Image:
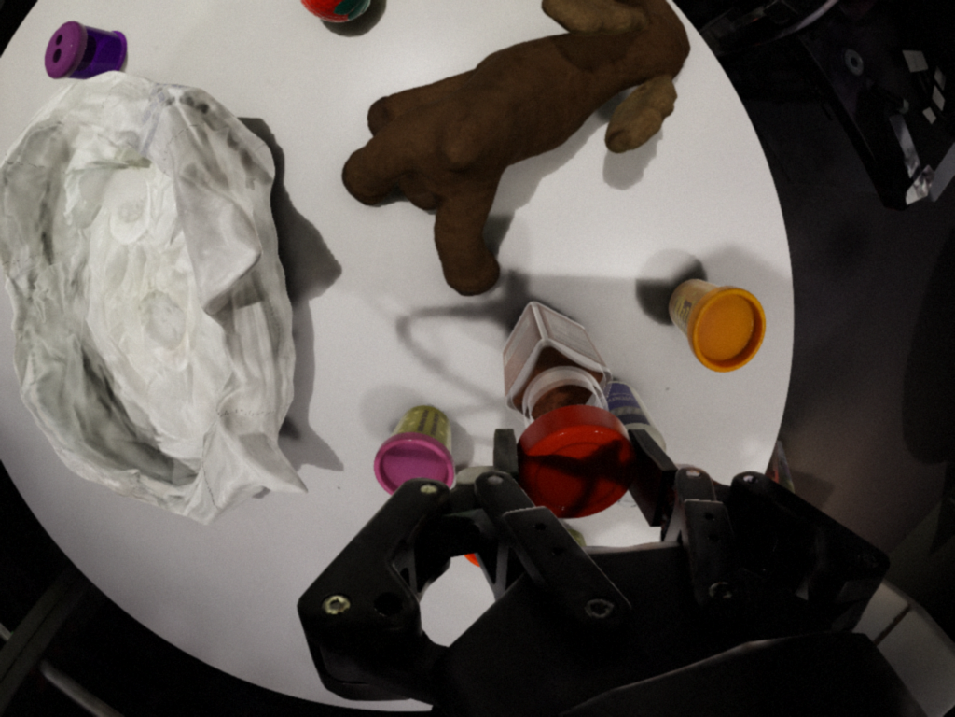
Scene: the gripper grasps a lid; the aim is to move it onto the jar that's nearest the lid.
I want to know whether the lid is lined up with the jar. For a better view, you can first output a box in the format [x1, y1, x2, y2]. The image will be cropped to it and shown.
[480, 340, 670, 530]
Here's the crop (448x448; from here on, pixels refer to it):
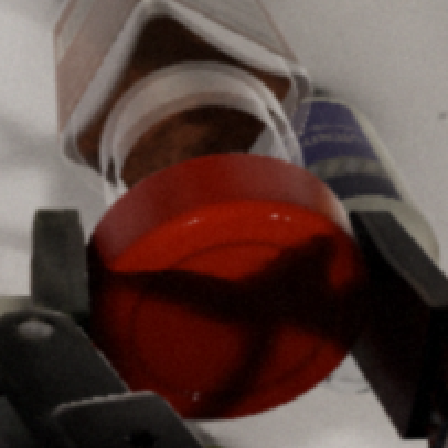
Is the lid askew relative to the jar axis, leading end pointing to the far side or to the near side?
Near side
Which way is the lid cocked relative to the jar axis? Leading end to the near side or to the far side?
Near side
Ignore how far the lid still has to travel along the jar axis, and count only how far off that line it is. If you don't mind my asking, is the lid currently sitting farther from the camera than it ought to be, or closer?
closer
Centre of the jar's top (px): (205, 185)
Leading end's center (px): (218, 268)
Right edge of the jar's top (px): (303, 156)
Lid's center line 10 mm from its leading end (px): (228, 308)
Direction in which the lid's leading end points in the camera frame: [0.02, -0.44, 0.90]
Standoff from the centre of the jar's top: 31.9 mm
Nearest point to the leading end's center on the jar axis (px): (233, 281)
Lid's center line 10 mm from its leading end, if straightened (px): (227, 304)
